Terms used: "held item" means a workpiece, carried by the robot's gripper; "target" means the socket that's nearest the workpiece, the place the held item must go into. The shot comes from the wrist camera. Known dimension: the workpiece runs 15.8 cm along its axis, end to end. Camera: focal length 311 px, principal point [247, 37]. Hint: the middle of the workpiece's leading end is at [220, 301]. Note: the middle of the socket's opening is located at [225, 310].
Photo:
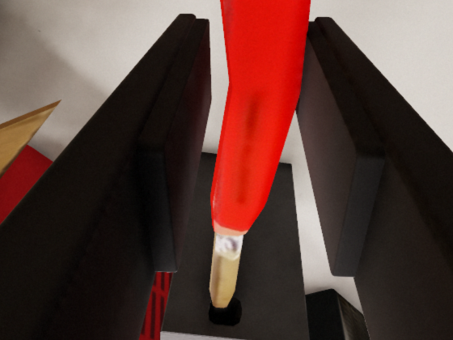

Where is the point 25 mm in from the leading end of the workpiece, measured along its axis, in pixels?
[224, 258]
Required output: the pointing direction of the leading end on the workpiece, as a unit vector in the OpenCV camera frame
[-0.09, 0.91, 0.40]
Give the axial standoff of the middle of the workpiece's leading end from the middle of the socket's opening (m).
0.001
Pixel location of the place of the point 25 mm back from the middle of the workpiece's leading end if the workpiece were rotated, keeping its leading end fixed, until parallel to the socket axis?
[229, 269]
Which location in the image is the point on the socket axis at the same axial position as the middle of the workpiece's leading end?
[225, 309]
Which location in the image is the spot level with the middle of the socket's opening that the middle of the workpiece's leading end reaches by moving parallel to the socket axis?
[220, 302]
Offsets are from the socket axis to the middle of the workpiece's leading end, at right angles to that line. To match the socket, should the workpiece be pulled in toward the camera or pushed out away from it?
Pulled in
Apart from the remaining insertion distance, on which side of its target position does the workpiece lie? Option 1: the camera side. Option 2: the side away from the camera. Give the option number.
2
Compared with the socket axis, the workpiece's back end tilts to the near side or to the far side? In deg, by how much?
6° to the far side
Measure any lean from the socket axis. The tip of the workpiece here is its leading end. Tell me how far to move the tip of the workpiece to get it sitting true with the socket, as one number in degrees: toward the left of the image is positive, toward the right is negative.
5°
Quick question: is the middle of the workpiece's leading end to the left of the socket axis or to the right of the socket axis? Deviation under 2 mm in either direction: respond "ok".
left
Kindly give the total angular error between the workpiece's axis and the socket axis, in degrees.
8
